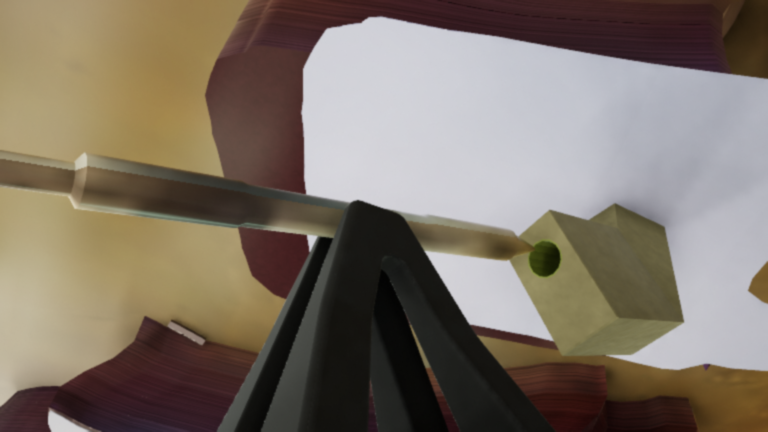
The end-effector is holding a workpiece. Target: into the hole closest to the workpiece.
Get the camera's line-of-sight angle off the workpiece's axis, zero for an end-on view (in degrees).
38
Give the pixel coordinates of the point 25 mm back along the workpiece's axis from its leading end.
(477, 240)
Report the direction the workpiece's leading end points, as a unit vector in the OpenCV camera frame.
[0.79, 0.13, 0.60]
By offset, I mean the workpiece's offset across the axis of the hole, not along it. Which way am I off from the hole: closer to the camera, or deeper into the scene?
Deeper into the scene.
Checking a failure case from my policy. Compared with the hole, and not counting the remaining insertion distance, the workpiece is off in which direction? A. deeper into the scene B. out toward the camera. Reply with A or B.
A
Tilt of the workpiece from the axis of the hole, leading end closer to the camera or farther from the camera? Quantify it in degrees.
3 degrees closer
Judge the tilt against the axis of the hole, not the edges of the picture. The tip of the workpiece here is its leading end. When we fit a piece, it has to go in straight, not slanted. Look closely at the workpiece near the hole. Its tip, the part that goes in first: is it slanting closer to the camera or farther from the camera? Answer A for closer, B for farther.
A
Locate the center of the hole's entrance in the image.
(544, 258)
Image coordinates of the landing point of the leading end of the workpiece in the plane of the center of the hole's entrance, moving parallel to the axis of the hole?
(535, 249)
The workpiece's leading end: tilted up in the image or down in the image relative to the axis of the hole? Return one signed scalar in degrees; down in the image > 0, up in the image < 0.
-1
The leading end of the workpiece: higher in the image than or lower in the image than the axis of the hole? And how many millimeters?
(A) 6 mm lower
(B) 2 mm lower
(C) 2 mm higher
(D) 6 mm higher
C
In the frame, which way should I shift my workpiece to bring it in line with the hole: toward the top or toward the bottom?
bottom
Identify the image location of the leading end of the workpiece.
(533, 249)
